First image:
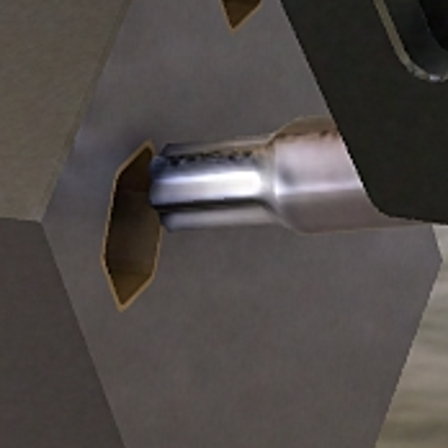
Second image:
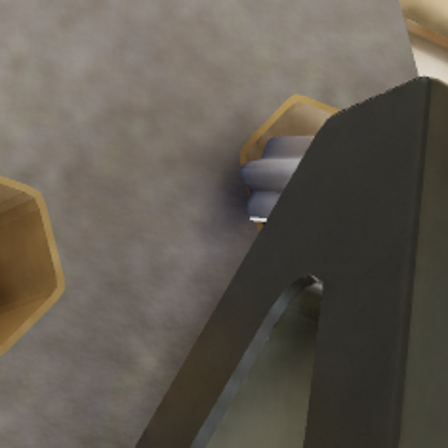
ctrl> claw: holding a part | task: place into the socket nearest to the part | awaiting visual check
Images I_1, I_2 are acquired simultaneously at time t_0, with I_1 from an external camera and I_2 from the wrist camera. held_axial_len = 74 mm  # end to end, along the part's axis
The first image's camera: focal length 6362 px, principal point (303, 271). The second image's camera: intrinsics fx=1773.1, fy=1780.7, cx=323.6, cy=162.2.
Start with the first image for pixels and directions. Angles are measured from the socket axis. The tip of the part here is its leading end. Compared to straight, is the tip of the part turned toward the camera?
No

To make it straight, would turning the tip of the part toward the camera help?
Yes

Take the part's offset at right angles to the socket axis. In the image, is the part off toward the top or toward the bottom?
Top

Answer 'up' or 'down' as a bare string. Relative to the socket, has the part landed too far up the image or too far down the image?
up

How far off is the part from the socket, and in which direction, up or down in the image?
3.7 mm up

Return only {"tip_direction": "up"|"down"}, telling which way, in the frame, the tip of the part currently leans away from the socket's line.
{"tip_direction": "down"}

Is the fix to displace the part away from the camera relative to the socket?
No
